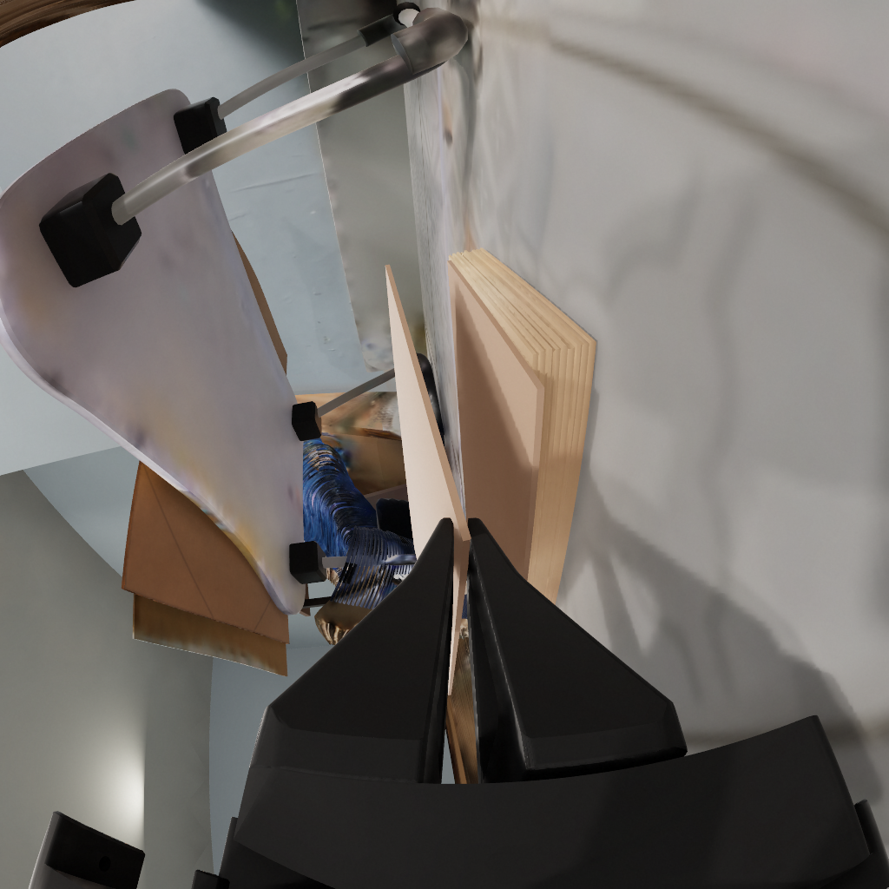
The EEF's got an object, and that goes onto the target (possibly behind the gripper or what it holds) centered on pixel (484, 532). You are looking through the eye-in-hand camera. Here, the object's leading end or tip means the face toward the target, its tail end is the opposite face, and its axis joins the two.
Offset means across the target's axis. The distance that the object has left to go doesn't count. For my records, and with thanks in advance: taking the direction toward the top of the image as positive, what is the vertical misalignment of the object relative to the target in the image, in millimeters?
-1.2 mm
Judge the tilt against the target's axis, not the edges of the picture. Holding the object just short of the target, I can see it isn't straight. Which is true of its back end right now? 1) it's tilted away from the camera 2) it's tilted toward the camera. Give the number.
2
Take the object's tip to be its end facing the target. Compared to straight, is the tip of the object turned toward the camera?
No
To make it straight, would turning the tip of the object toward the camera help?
Yes
